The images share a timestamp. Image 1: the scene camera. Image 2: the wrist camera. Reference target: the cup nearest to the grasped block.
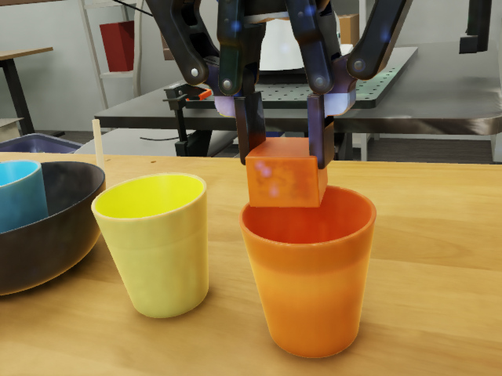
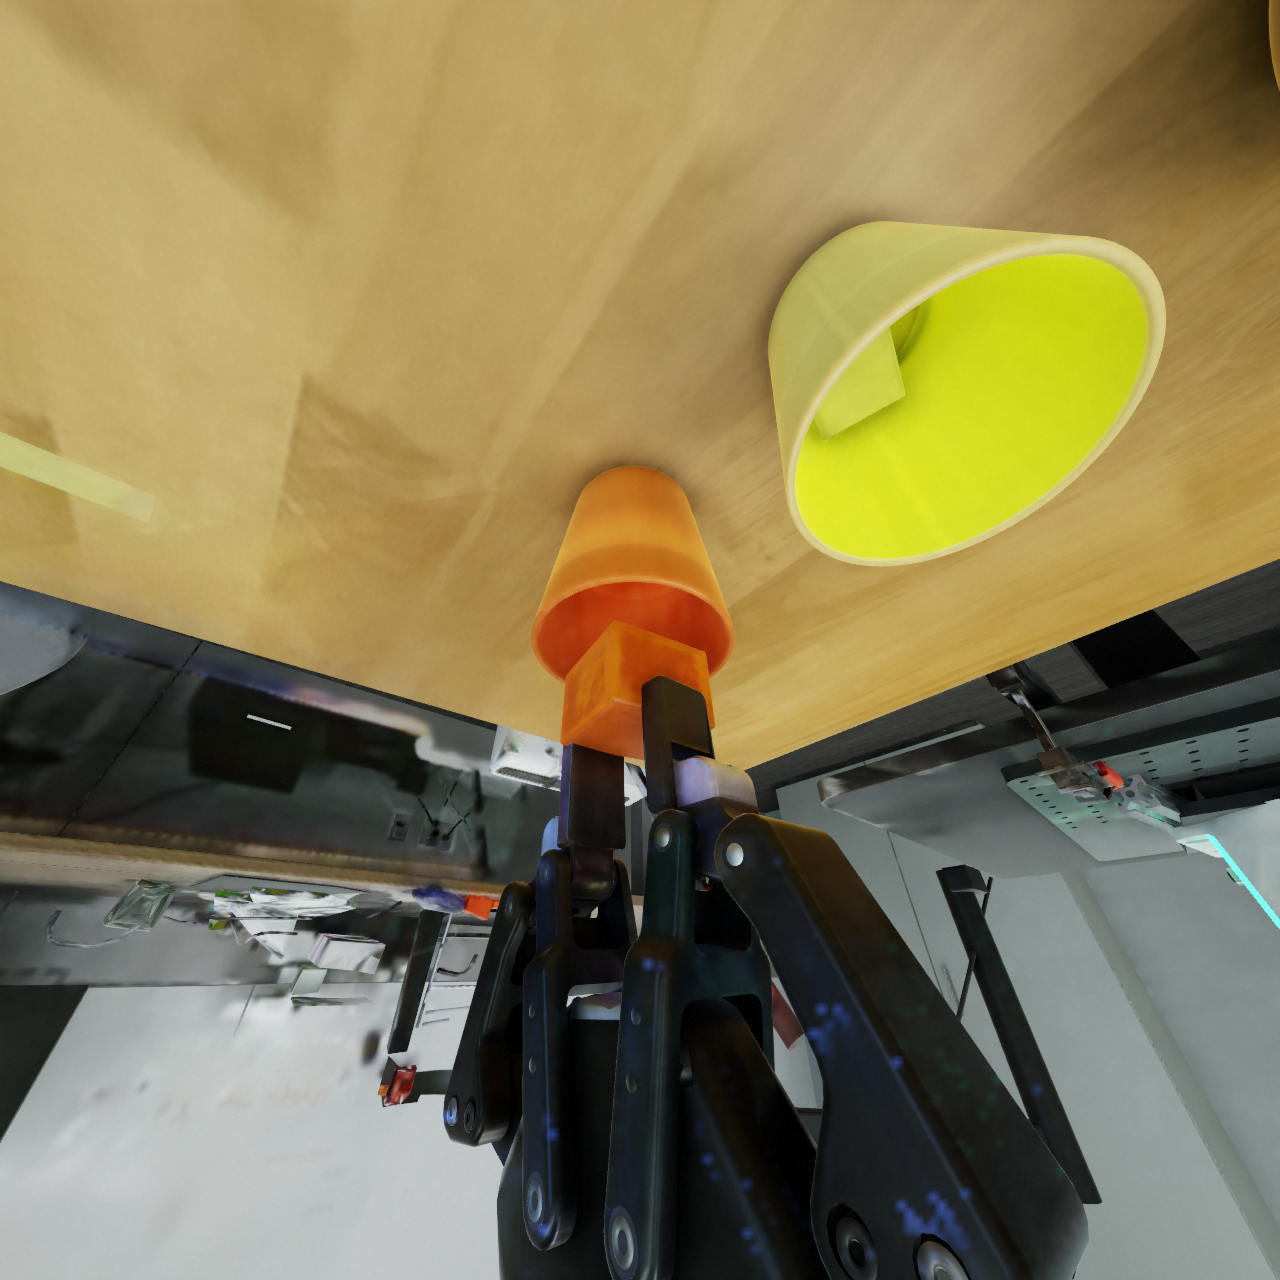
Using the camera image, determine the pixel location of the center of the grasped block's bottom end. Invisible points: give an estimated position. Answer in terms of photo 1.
(290, 194)
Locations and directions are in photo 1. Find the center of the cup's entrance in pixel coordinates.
(306, 211)
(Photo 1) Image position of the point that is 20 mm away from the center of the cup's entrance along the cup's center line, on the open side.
(303, 178)
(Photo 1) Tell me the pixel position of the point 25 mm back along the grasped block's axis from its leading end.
(287, 151)
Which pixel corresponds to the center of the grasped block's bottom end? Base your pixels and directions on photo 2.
(633, 663)
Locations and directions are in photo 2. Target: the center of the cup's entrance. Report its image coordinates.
(633, 649)
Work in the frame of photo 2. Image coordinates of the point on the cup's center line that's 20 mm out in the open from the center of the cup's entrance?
(633, 694)
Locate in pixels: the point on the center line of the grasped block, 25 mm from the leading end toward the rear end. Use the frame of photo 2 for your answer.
(636, 728)
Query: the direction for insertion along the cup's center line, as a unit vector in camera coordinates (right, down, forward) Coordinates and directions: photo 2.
[-0.02, -0.79, 0.61]
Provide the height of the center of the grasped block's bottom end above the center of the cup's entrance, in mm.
12 mm
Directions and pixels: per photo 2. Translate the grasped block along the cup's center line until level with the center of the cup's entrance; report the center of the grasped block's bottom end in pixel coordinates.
(633, 635)
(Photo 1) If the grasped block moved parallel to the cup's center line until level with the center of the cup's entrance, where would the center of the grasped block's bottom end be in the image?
(292, 214)
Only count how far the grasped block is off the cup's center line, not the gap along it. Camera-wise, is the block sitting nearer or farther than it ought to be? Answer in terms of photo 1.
nearer
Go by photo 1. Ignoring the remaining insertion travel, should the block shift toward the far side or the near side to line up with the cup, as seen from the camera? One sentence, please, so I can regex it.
It should shift toward the far side.
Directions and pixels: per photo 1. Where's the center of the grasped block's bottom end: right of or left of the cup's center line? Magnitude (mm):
left, 8 mm
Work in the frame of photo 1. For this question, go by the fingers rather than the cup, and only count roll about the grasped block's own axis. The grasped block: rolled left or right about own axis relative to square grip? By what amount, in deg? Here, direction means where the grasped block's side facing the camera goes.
right, 10°
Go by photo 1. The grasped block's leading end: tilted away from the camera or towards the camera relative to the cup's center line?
towards
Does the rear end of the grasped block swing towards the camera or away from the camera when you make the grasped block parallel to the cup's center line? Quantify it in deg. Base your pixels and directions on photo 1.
towards, 2°
